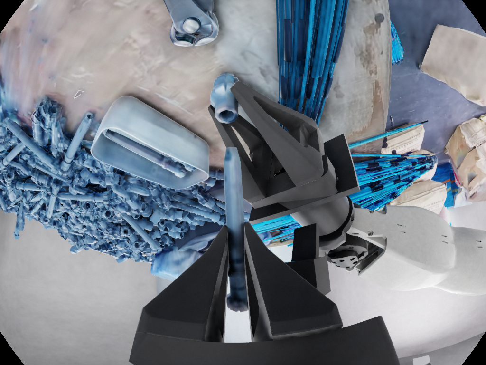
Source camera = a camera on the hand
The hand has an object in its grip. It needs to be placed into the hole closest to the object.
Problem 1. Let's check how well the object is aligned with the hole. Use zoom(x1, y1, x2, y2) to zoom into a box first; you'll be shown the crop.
zoom(160, 110, 280, 230)
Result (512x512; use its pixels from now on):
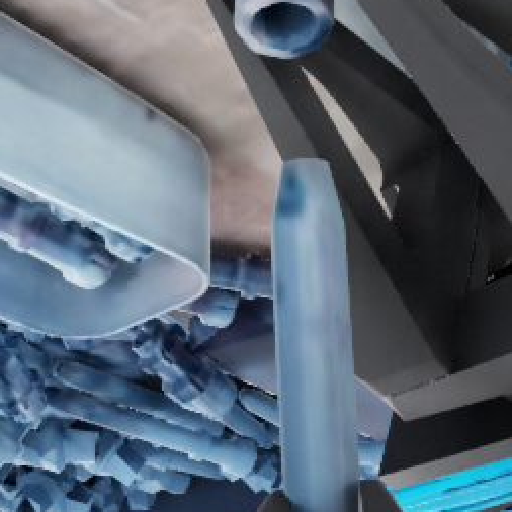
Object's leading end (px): [304, 164]
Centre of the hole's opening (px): [284, 26]
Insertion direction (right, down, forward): [-0.06, -0.90, 0.42]
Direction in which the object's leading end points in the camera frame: [-0.06, -0.99, 0.09]
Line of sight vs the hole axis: 45 degrees
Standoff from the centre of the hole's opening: 21.7 mm
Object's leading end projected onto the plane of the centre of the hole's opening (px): [300, 52]
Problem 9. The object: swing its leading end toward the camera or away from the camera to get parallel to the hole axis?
Away
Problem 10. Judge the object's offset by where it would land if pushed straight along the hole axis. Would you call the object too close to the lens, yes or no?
No
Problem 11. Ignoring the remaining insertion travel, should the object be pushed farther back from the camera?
No.
